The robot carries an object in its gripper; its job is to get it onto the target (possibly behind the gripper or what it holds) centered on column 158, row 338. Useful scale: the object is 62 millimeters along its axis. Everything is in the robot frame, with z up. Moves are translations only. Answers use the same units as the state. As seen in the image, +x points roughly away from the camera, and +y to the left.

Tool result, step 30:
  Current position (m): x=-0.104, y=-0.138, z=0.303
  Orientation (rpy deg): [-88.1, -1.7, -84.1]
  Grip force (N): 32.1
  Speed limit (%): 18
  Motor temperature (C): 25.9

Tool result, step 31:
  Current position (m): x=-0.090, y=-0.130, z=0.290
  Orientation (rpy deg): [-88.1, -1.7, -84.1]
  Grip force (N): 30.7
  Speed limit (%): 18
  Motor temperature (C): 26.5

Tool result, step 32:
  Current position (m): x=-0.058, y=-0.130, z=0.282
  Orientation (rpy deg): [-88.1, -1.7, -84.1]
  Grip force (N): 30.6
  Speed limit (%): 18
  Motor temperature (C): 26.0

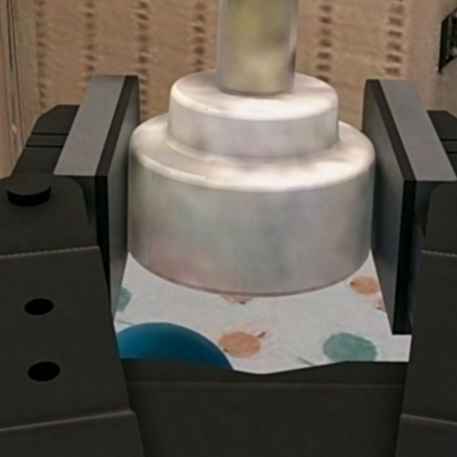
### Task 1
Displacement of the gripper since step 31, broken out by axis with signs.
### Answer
x=0.032, y=0.000, z=-0.008
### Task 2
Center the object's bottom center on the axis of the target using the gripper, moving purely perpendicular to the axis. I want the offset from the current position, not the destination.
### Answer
x=0.008, y=0.014, z=0.000
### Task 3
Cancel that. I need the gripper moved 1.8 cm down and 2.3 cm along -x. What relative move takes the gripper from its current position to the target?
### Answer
x=-0.023, y=0.000, z=-0.018
